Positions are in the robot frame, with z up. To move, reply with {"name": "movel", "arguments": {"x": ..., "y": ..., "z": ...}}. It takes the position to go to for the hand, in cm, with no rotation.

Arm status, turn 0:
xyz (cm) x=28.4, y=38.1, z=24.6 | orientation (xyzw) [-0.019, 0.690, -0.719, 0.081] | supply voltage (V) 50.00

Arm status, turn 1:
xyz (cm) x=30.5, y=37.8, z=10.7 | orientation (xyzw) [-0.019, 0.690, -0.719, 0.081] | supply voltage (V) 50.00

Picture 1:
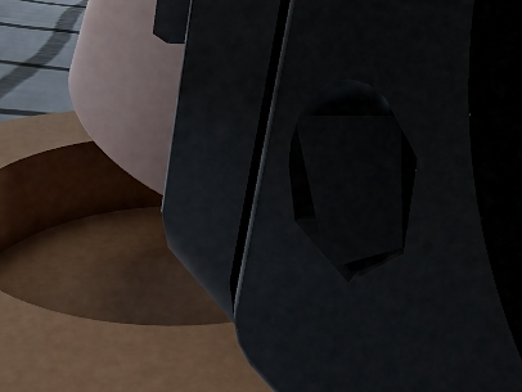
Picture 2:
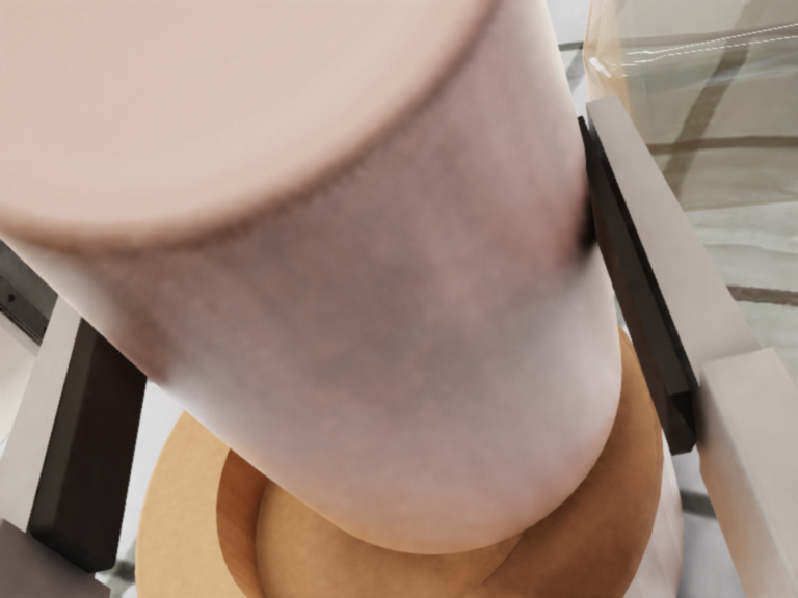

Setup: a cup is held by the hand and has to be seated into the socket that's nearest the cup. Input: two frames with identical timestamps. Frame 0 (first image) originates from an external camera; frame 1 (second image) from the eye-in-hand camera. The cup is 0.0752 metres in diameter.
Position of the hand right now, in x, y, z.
x=30.5, y=37.8, z=10.7
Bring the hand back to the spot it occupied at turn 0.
{"name": "movel", "arguments": {"x": 28.4, "y": 38.1, "z": 24.6}}
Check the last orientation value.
[-0.019, 0.690, -0.719, 0.081]
